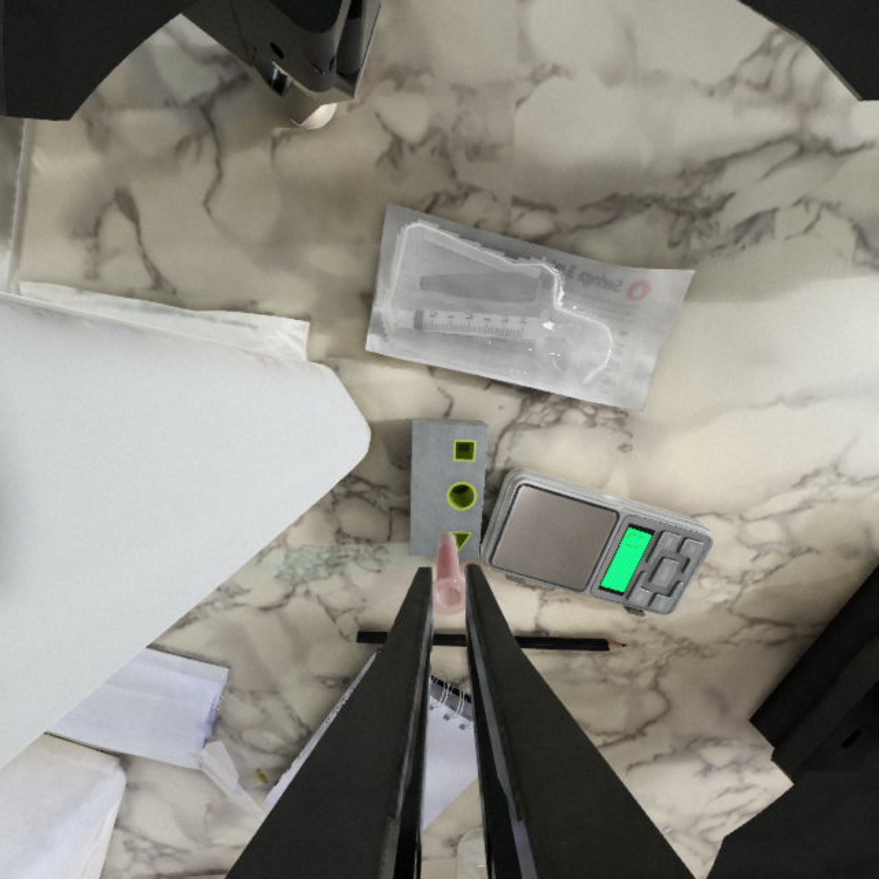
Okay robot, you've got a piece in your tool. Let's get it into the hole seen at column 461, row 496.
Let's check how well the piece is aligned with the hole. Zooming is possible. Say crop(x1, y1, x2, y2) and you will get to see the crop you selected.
crop(350, 440, 530, 620)
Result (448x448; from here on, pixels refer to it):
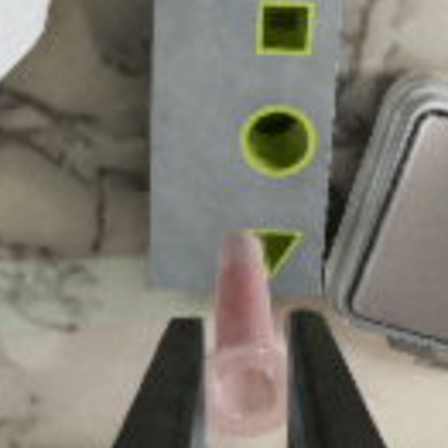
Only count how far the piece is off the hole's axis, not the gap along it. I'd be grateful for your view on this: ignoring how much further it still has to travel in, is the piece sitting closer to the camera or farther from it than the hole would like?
farther
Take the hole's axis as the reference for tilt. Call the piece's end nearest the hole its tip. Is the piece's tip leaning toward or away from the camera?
It's leaning toward the camera.
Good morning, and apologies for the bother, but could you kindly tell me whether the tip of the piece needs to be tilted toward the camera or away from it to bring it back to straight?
Away
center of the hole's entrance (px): (277, 141)
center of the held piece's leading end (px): (240, 247)
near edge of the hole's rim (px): (275, 111)
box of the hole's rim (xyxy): [247, 112, 308, 170]
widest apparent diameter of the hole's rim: 62 px
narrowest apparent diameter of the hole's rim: 58 px
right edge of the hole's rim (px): (308, 138)
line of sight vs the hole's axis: 23°
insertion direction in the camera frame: [0.01, -0.19, 0.98]
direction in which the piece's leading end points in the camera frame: [0.00, -0.25, 0.97]
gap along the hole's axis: 15 mm
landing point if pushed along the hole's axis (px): (238, 207)
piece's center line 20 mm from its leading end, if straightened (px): (242, 319)
